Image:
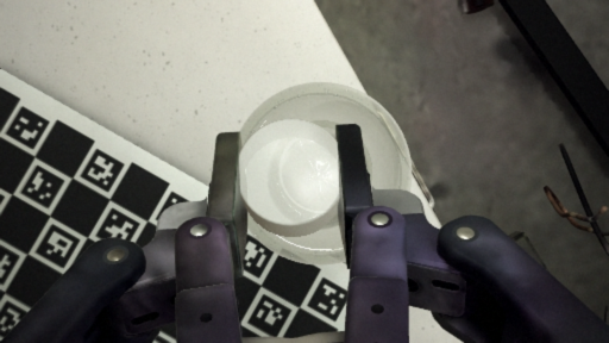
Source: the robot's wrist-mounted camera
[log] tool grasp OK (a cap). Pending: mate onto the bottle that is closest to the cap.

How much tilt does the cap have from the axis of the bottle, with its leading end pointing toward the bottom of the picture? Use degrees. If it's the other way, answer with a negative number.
14
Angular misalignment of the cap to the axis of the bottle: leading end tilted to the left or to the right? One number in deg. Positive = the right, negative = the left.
0
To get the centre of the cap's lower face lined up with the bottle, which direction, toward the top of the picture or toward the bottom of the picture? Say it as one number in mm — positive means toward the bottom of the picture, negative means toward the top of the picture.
-5
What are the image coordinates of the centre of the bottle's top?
x=321, y=171
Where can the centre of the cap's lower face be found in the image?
x=292, y=186
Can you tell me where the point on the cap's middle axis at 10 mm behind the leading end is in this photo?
x=291, y=177
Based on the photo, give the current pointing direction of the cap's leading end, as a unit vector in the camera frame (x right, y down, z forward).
[0.02, 0.26, 0.97]
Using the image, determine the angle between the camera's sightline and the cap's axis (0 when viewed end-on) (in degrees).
14
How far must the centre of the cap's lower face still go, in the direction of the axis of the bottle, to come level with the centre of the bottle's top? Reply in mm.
Can't tell exactly from nearly end-on: about 16 to 41 mm. A look from the side would settle it.
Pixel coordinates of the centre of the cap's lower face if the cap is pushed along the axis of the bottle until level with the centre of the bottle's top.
x=295, y=186
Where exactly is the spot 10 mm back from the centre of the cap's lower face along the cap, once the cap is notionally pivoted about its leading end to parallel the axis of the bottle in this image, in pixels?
x=291, y=186
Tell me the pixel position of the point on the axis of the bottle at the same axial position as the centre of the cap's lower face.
x=322, y=169
